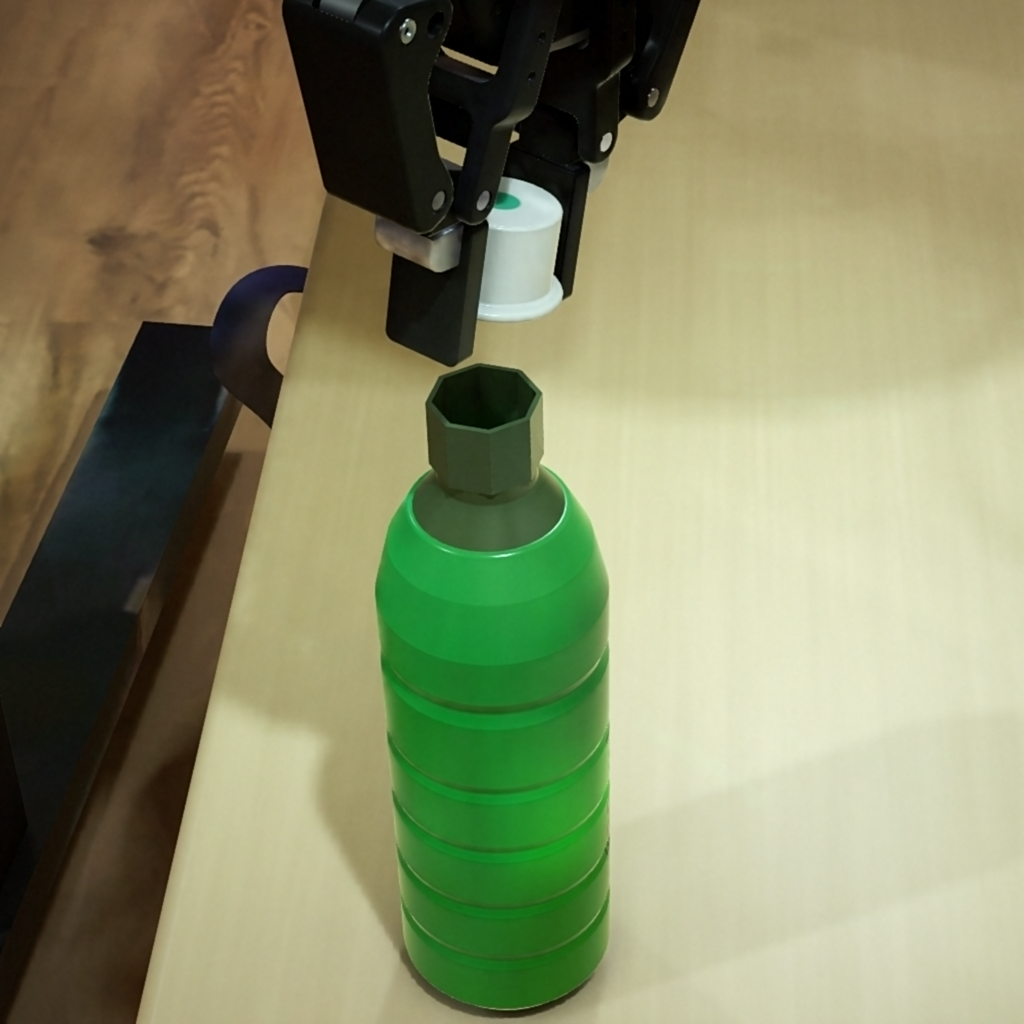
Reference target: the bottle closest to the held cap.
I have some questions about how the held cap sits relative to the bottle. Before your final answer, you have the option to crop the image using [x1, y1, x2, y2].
[230, 130, 660, 560]
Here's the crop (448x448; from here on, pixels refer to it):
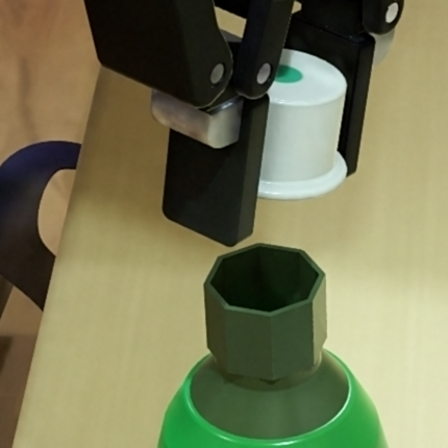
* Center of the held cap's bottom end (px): [268, 165]
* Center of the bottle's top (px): [264, 278]
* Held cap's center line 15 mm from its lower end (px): [276, 107]
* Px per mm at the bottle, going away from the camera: 2.5
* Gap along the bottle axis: 34 mm
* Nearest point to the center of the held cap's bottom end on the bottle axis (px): [260, 162]
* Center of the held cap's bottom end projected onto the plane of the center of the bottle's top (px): [272, 282]

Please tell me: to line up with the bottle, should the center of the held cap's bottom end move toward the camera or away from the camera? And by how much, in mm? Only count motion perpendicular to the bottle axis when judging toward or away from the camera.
2 mm away

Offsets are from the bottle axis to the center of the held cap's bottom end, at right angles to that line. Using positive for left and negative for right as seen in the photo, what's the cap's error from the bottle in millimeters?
-2 mm

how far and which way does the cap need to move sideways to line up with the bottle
2 mm left

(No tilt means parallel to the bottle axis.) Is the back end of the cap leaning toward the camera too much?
No

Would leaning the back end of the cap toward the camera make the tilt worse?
No
